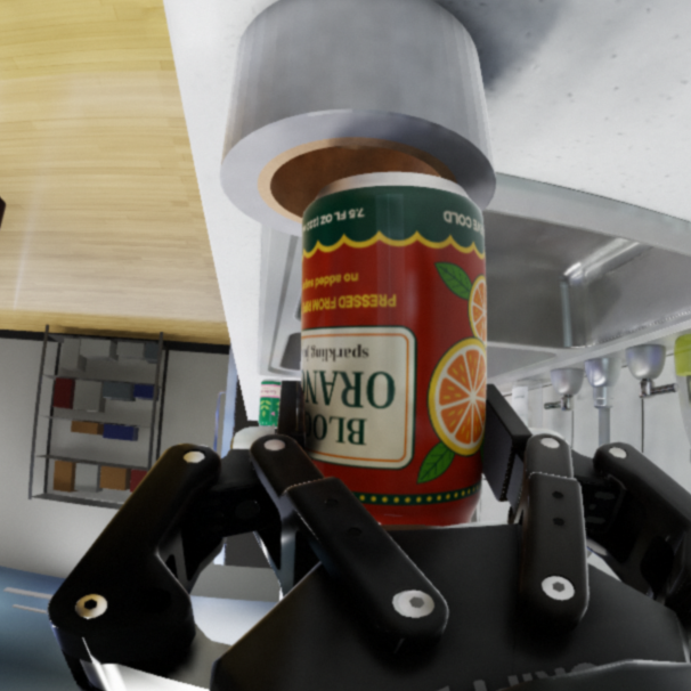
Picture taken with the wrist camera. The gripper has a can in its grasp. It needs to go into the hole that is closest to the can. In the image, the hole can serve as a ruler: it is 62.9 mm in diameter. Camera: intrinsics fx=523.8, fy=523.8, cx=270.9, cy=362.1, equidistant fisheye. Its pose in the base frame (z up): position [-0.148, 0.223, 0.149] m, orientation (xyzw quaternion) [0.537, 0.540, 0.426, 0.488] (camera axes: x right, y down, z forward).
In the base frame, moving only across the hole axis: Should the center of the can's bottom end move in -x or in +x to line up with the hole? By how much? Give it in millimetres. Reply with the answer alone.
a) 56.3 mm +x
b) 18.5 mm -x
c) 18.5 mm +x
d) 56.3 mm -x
c
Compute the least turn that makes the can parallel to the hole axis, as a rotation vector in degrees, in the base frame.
[3, -9, 0]
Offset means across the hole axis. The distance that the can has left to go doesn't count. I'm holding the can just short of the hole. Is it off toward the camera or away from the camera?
It's off toward the camera.
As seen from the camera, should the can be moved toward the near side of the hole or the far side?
far
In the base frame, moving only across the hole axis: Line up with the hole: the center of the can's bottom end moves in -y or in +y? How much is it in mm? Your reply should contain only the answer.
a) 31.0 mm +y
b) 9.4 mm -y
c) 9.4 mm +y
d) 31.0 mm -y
b
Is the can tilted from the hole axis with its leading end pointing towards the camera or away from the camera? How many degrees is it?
10 degrees towards
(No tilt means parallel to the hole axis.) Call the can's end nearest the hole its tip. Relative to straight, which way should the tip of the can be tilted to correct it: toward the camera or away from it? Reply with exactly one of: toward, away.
away
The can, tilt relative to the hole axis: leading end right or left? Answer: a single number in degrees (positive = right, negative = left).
-1
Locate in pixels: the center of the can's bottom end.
(391, 196)
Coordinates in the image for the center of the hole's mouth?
(357, 193)
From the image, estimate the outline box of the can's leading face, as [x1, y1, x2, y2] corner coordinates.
[315, 169, 467, 217]
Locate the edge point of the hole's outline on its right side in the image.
(444, 195)
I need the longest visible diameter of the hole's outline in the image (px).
175
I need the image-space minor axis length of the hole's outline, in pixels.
83
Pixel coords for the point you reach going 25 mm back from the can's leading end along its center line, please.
(393, 272)
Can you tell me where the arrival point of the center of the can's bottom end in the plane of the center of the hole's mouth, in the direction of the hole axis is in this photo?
(391, 169)
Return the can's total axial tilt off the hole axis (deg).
10
